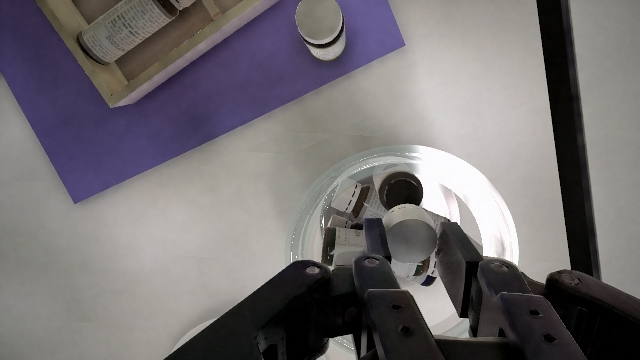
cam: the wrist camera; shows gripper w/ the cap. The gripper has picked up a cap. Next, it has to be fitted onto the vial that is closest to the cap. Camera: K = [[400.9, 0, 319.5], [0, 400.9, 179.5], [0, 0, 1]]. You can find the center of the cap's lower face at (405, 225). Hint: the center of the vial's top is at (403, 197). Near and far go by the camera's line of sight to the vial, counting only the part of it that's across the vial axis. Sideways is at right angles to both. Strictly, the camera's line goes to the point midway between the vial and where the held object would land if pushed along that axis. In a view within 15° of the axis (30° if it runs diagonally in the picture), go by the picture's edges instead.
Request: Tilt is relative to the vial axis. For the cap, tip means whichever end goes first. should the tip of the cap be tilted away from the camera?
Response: yes

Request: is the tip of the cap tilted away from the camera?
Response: no

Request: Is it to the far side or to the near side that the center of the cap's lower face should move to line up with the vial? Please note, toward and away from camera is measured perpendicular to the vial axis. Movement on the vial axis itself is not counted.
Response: near side

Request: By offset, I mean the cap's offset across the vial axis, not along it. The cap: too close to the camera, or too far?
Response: Too far

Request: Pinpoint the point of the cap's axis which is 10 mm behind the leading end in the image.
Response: (409, 237)

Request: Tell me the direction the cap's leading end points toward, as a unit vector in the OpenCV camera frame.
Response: [0.06, -0.40, 0.92]

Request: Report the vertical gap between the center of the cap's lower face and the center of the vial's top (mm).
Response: 35

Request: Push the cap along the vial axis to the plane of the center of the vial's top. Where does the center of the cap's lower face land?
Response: (396, 204)

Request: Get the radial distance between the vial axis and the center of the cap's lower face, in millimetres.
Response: 5
